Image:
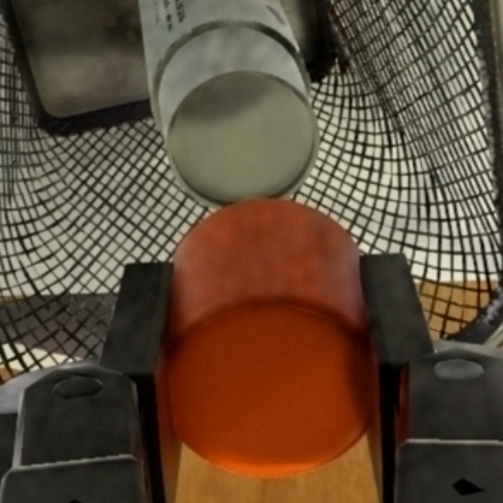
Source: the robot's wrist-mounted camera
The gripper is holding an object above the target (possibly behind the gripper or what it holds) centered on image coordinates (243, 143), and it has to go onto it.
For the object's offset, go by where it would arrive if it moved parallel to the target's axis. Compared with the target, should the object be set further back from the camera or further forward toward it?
Further forward

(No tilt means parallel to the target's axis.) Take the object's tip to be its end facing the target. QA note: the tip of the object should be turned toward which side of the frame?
Left
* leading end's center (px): (268,286)
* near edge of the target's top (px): (225,72)
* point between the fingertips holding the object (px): (270,324)
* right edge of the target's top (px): (319,125)
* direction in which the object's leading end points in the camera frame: [-0.05, -0.53, 0.84]
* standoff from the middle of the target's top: 30.5 mm
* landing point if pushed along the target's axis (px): (244,189)
